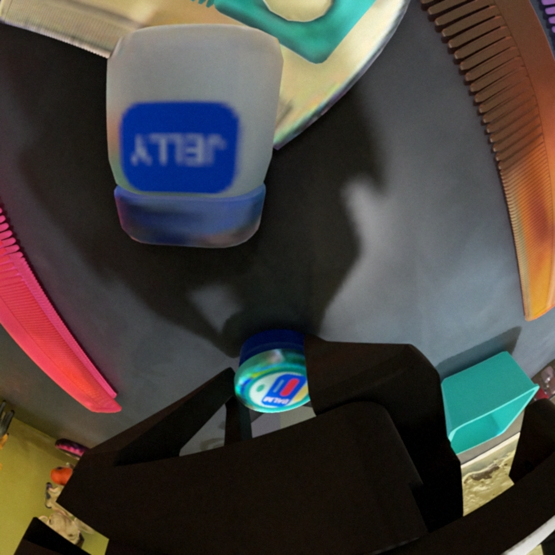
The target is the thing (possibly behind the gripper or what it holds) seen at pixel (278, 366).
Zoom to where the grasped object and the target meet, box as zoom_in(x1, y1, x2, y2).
zoom_in(180, 280, 340, 440)
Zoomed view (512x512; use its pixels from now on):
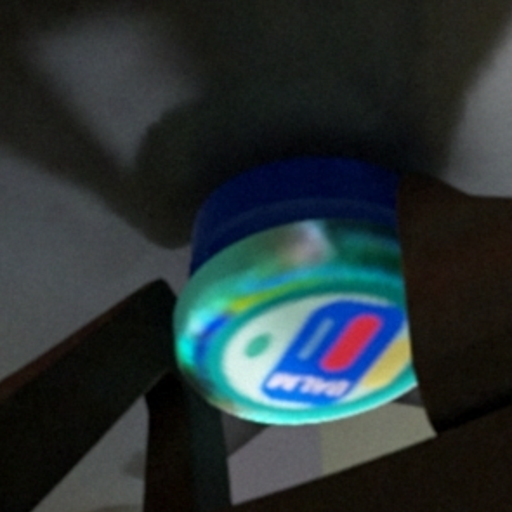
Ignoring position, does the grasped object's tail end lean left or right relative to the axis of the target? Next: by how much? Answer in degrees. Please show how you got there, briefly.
Leading end at (313, 314)
10 mm back along its center line: (326, 376)
If it were straight, that would be at (317, 381)
The difference has a component of 9.5 px right
At about 8.11 px/mm, that's 9.5 / 8.11 = 1.2 mm
Its tail end leans asin(1.2 / 10) = 7° that way, so its leading end points left
Answer: Right, 7°
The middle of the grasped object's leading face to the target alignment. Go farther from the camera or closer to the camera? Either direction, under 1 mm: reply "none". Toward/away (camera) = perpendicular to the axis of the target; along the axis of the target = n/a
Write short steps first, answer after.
Leading end at (313, 314), target at (315, 277)
Gap along the axis ≈ 7.1 mm
Pushed straight on, it lands at (311, 270)
Its miss has a component of 6.5 px closer to the camera
Scale that way ≈ 4.1 px/mm
Offset = 6.5 / 4.1 = 1.6 mm
Answer: Farther
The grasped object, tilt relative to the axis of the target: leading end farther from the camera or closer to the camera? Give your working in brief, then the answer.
If it were straight, the grasped object would be seen about 58° from end-on
It's seen about 53° from end-on
Its tail end leans 58 - 53 = 5° closer to the camera, so its leading end points farther from the camera
Answer: Farther
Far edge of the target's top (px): (318, 340)
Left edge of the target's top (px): (188, 281)
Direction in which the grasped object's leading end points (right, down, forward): [-0.15, -0.52, 0.84]
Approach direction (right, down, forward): [-0.04, -0.61, 0.79]
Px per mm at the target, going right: 7.3
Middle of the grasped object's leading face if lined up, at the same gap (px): (318, 320)
